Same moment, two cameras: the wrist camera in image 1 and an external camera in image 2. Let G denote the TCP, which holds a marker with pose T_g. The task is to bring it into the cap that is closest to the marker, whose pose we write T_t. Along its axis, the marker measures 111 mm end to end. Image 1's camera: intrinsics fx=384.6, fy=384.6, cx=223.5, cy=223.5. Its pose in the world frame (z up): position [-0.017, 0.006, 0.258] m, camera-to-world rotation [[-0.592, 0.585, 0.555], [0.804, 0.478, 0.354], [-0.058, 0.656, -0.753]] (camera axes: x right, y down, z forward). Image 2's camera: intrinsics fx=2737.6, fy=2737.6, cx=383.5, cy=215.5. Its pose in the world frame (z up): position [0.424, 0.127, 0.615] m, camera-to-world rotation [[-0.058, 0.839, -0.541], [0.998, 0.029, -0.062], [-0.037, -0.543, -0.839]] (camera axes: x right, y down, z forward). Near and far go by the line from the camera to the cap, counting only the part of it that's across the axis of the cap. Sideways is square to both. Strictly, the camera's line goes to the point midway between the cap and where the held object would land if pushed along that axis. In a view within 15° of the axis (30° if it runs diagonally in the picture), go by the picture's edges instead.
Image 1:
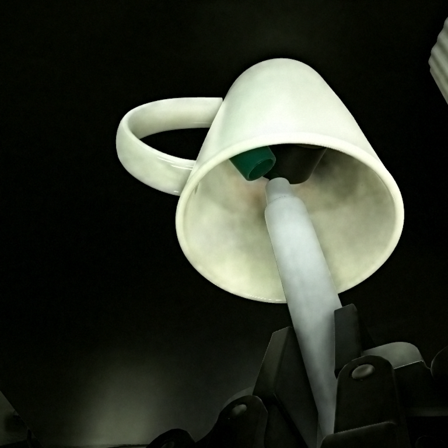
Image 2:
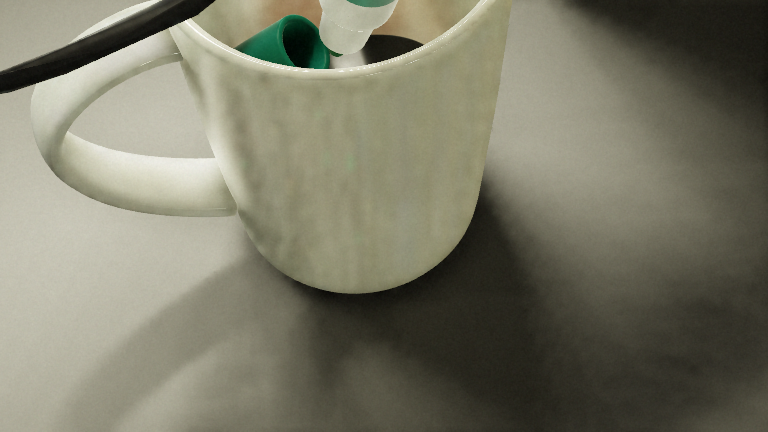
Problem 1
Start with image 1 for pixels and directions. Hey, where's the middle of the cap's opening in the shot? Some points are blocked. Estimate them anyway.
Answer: (261, 169)

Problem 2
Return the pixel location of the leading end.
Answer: (273, 174)

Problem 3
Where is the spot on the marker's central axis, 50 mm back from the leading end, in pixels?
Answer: (302, 267)

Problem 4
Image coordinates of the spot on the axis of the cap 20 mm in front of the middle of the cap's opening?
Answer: (286, 204)

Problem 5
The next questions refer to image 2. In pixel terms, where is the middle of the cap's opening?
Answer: (304, 47)

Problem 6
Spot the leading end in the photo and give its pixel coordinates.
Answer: (336, 51)

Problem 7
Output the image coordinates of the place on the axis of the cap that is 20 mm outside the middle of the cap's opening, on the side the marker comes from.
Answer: (361, 9)

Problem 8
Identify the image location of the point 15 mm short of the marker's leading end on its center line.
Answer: (349, 15)

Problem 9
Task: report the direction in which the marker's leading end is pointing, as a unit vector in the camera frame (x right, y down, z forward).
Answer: [-0.22, 0.49, 0.84]

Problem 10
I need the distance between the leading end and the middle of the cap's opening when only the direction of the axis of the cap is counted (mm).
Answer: 3 mm

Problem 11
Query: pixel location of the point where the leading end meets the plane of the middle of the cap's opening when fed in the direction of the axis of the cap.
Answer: (326, 57)

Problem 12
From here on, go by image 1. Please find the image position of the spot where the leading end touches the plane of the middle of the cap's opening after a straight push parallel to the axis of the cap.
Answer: (269, 169)

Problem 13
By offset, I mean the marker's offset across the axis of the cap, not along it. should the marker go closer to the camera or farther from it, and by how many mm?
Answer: closer to the camera, 6 mm

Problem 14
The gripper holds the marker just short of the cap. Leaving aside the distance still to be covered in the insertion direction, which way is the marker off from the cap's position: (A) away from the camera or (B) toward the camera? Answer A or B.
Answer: A

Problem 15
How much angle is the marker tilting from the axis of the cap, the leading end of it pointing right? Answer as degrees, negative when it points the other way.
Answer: 13

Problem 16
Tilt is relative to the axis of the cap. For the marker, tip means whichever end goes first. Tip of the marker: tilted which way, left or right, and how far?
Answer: 13° to the right

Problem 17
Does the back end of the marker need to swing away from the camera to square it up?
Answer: Yes

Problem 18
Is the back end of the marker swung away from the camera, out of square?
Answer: No

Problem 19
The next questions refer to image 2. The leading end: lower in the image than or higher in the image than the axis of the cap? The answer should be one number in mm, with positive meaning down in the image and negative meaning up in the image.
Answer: 5

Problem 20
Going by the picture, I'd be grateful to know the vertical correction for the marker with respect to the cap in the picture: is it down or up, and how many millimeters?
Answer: Up, 5 mm
